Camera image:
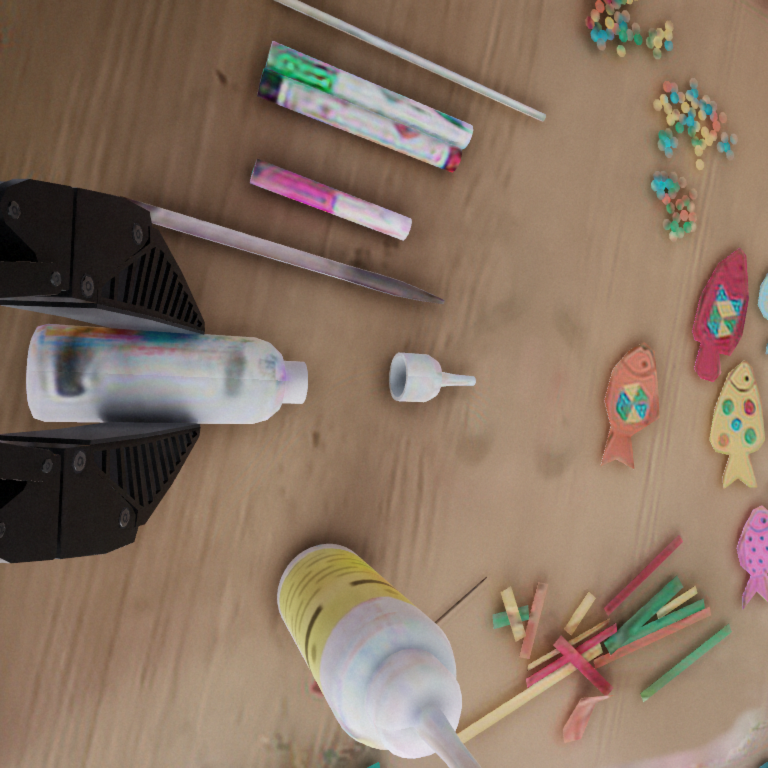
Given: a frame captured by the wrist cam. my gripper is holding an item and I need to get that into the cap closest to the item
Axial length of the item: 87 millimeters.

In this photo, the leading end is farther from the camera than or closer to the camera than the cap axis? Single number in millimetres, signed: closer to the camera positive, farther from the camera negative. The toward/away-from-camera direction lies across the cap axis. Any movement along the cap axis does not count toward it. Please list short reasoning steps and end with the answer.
Leading end at x=302, y=382, cap at x=398, y=376
Gap along the axis ≈ 41.4 mm
Pushed straight in, it lands at x=405, y=387
Its miss has a component of 7.9 px closer to the camera
Scale that way ≈ 0.98 px/mm
Offset = 7.9 / 0.98 = 8.1 mm
Answer: 8.1
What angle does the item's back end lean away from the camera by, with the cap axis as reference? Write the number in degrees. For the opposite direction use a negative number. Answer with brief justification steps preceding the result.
If it were straight, the item would be seen about 76° from end-on
It's seen about 75° from end-on
Its back end leans 76 - 75 = 1° closer to the camera, so its leading end points farther from the camera
Answer: -1
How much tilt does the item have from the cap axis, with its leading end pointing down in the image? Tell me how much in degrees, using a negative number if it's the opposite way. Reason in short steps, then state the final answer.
Leading end at x=302, y=382
50 mm back along its center line: x=157, y=377
If it were straight, that would be at x=157, y=375
The difference has a component of 1.6 px down in the image
At about 2.96 px/mm, that's 1.6 / 2.96 = 0.5 mm
Its back end leans asin(0.5 / 50) = 1° that way, so its leading end points up in the image
Answer: -1
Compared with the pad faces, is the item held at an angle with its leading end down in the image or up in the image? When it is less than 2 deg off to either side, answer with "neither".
neither
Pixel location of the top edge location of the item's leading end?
x=303, y=361
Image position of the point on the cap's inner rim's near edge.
x=406, y=376
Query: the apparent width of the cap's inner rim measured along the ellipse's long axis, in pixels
41
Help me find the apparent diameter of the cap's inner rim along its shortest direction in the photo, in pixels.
16
